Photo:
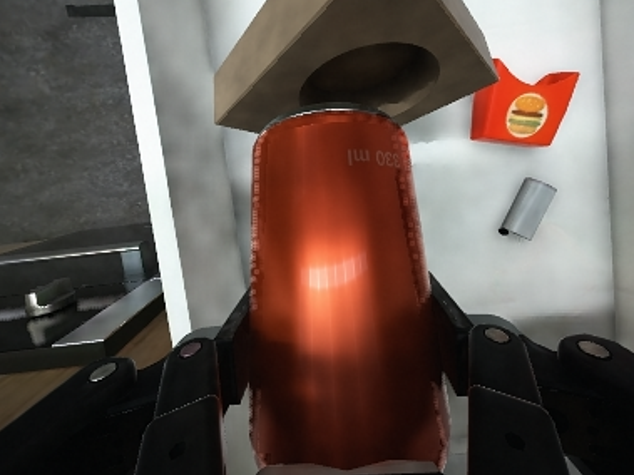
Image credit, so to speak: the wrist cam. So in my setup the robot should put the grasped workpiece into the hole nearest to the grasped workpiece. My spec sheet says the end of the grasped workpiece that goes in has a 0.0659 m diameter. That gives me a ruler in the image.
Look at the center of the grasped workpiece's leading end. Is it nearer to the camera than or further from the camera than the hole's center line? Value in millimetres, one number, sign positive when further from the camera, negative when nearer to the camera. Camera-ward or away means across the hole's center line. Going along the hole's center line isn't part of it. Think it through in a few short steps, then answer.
Leading end at (328, 132), hole at (366, 94)
Gap along the axis ≈ 18.7 mm
Pushed straight in, it lands at (323, 95)
Its miss has a component of 8.3 px nearer to the camera
Scale that way ≈ 1.14 px/mm
Offset = 8.3 / 1.14 = 7.3 mm
Final answer: -7.3
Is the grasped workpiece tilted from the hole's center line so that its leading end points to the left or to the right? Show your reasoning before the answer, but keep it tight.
Leading end at (328, 132)
50 mm back along its center line: (337, 247)
If it were straight, that would be at (345, 246)
The difference has a component of 7.8 px to the left
At about 2.48 px/mm, that's 7.8 / 2.48 = 3.1 mm
Its tail end leans asin(3.1 / 50) = 4° that way, so its leading end points to the right
Final answer: Right
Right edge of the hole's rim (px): (437, 80)
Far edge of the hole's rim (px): (367, 124)
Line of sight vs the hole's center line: 60°
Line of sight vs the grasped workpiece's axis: 66°
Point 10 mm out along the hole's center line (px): (370, 113)
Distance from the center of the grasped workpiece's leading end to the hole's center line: 21.7 mm
